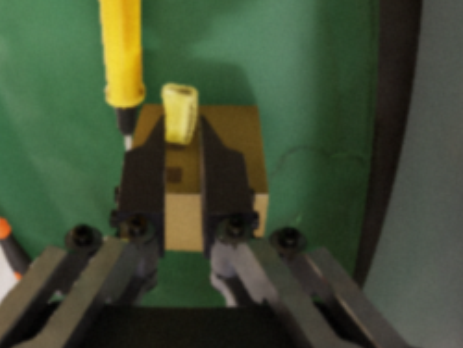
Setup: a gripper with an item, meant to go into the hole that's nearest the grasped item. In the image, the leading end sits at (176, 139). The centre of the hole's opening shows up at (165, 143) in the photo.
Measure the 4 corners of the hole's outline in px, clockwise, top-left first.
(146, 136), (186, 137), (185, 151), (143, 149)
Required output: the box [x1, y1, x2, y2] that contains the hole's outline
[143, 136, 186, 151]
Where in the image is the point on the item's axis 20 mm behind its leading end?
(179, 113)
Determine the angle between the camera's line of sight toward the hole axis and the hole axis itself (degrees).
50
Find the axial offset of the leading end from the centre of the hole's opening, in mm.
2.5
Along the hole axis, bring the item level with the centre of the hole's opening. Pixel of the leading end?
(176, 144)
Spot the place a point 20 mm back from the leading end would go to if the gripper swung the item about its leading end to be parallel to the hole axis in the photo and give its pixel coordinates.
(174, 100)
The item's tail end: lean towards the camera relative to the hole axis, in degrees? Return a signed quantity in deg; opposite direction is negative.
20
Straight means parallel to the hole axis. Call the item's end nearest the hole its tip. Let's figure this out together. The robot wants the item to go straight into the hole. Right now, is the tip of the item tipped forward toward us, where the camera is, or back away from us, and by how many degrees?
Back away from us, 20 degrees.
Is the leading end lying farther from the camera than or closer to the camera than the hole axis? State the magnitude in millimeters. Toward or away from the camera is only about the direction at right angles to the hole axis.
0.8 mm closer
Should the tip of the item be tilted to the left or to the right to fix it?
The tip should be tilted to the right.
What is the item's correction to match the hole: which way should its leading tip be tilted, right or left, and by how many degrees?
Right, 5 degrees
